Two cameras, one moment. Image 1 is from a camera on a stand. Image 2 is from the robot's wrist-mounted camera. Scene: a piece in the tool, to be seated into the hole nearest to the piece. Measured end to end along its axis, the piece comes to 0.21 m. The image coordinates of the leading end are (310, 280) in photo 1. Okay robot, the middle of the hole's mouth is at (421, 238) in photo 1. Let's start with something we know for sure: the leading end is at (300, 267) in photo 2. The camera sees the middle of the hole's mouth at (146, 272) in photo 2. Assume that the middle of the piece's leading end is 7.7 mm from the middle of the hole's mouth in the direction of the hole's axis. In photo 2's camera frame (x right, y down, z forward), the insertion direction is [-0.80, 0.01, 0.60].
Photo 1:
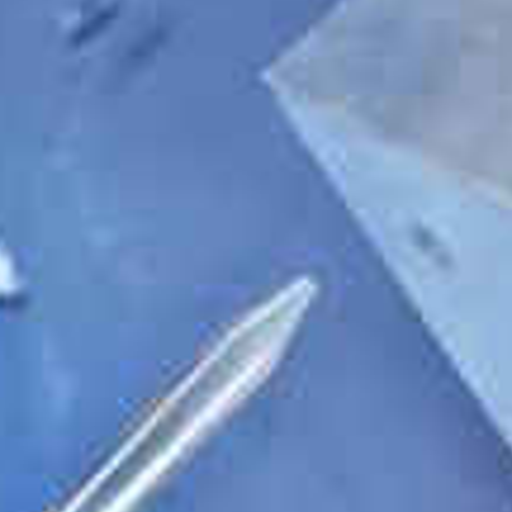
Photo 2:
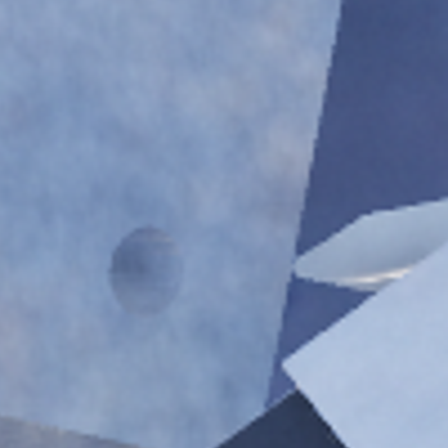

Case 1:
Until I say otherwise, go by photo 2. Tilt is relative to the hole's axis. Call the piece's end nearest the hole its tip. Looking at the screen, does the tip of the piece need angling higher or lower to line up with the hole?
Higher

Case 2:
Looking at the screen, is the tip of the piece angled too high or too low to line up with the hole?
Too low

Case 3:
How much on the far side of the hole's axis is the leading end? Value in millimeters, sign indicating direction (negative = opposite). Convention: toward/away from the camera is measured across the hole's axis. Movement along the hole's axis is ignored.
8.0

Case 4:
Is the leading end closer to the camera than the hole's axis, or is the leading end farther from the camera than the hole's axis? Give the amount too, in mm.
8.0 mm farther

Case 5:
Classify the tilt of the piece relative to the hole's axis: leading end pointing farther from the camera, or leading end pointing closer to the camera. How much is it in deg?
3° closer

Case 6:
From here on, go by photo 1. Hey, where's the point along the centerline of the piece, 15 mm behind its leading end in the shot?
(192, 402)

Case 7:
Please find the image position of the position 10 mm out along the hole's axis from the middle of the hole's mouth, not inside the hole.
(326, 323)

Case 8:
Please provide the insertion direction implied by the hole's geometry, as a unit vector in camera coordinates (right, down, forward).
[0.74, -0.67, -0.06]

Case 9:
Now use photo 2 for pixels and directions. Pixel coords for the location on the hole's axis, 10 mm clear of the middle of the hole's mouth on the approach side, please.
(234, 273)

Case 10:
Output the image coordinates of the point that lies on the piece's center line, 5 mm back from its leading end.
(347, 260)

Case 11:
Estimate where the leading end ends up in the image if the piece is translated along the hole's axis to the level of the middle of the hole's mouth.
(232, 266)

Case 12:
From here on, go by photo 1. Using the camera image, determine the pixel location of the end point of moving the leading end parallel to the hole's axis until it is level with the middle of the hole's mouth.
(377, 220)
